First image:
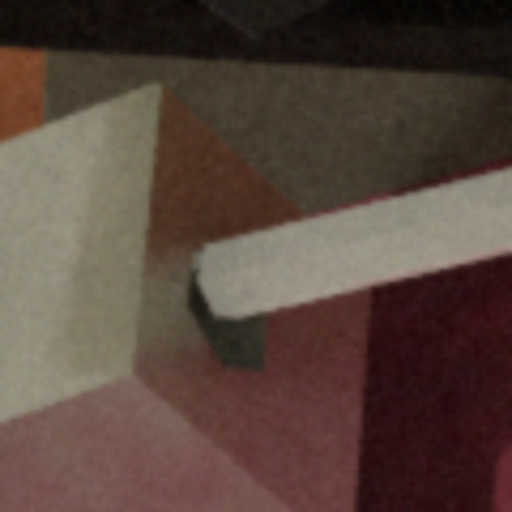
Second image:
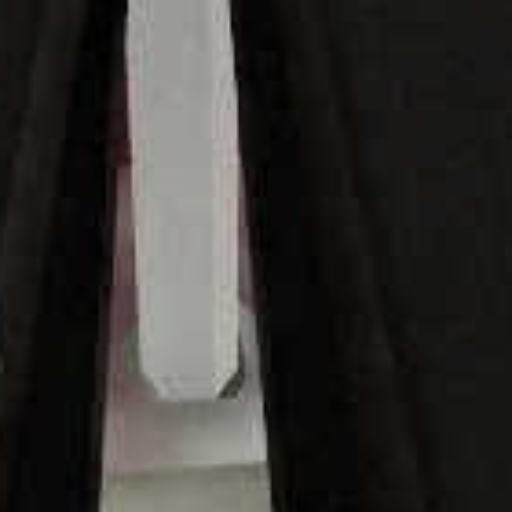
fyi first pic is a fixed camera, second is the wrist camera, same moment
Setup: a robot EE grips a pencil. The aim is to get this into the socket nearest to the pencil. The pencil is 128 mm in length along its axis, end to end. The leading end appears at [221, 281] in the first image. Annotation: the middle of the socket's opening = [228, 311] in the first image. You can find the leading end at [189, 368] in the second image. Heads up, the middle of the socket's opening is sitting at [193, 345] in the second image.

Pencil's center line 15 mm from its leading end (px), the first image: [388, 240]
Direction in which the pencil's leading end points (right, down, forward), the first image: [-0.79, 0.20, 0.57]
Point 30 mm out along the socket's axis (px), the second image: [126, 57]
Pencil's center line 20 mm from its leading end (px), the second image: [184, 179]
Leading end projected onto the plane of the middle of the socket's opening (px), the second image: [192, 382]
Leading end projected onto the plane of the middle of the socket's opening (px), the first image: [203, 288]

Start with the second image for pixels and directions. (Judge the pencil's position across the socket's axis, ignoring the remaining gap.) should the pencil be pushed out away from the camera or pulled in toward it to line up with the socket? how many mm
pushed out away from the camera, 3 mm

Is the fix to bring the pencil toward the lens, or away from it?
Away from the lens, 3 mm.

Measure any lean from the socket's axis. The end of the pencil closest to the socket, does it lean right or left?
It leans left.

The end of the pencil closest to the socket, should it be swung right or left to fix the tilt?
It should be swung right.
